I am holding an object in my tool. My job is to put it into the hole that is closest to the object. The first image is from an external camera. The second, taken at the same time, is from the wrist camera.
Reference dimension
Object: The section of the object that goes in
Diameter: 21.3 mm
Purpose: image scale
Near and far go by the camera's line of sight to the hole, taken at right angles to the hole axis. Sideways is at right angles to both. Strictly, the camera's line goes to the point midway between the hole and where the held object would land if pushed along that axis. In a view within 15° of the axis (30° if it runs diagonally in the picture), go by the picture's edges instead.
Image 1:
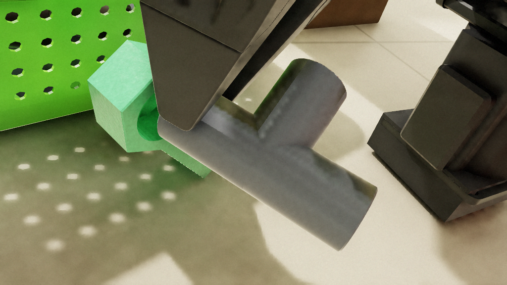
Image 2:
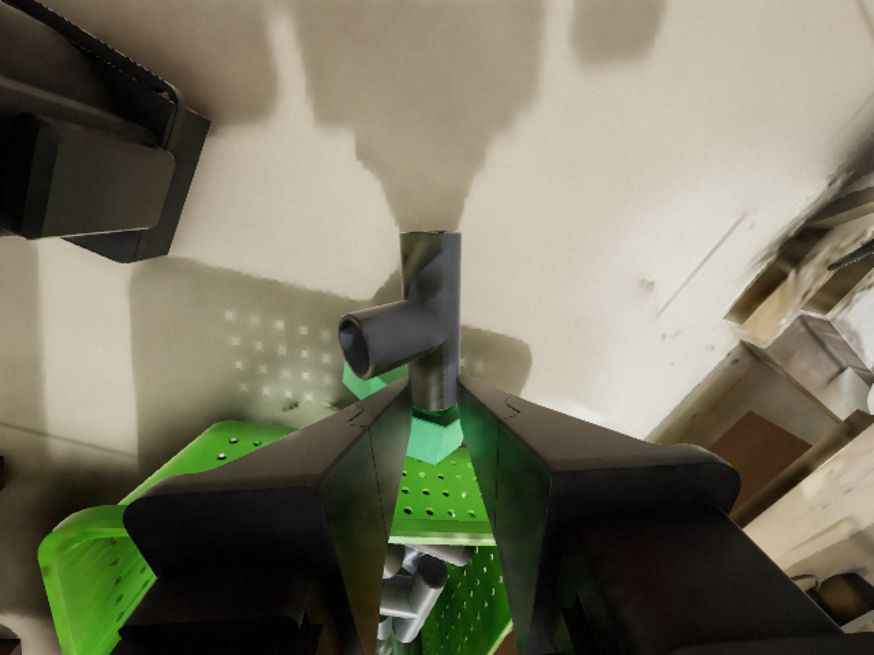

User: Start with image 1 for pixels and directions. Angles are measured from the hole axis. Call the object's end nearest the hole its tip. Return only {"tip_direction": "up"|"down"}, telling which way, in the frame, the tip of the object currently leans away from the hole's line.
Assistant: {"tip_direction": "down"}

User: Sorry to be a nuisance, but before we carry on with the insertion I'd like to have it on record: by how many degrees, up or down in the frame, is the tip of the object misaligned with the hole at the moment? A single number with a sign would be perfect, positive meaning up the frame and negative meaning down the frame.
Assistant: -8°

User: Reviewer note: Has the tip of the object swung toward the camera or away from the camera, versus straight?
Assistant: The tip has swung 11° toward the camera.

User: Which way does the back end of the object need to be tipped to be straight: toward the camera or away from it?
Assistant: The back end needs to be tipped toward the camera.

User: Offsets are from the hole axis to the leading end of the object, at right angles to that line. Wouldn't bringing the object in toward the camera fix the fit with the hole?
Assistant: No

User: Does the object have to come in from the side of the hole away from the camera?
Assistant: No

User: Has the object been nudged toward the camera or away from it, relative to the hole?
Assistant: Toward it

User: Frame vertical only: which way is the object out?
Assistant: Toward the top
